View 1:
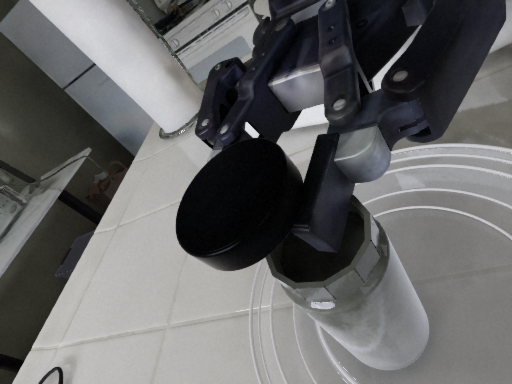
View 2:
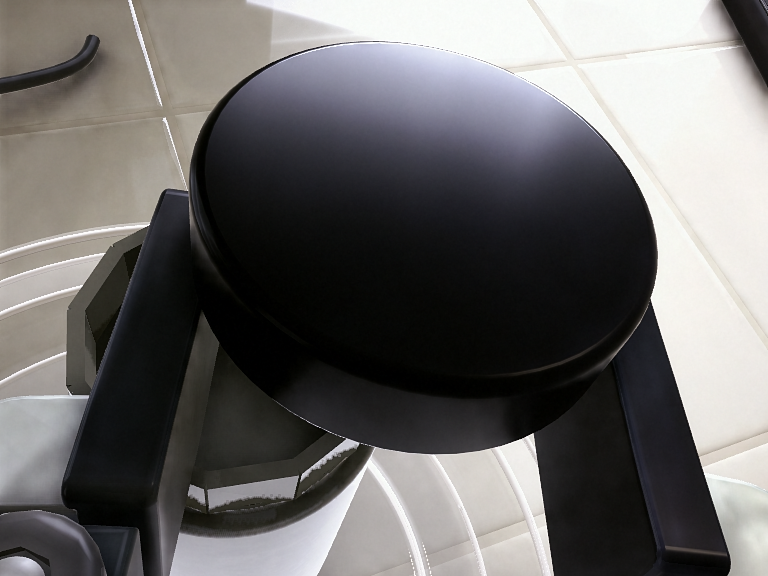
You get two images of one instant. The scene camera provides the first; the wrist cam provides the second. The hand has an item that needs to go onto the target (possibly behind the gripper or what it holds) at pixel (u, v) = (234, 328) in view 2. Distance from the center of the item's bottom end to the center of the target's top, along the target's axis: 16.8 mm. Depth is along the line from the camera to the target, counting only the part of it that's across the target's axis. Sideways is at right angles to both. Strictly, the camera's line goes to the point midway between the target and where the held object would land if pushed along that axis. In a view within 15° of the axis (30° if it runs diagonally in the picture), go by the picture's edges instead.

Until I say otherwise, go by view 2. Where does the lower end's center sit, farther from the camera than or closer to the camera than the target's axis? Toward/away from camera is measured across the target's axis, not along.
Farther

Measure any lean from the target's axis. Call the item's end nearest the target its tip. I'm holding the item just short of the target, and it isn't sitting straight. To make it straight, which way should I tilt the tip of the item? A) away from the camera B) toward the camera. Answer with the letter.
A

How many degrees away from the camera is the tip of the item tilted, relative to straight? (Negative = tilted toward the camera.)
-5°

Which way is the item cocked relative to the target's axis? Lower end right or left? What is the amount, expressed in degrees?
0°

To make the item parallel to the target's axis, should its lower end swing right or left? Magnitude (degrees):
0°

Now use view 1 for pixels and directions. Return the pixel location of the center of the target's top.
[313, 234]

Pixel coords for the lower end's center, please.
[246, 209]

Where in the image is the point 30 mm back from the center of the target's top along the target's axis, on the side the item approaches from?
[270, 178]

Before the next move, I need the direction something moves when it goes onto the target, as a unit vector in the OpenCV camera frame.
[0.53, 0.61, 0.59]

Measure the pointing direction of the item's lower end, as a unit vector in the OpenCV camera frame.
[0.57, 0.54, 0.62]

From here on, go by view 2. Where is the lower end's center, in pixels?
[409, 259]

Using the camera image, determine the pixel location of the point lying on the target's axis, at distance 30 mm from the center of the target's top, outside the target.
[235, 162]

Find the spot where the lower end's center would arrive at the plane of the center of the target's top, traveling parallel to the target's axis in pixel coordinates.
[381, 334]

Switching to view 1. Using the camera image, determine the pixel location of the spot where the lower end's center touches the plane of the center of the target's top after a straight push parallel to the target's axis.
[270, 234]

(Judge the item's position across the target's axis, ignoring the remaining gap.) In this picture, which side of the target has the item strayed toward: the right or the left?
It has strayed toward the left.

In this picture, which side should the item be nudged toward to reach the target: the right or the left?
It should be nudged toward the right.
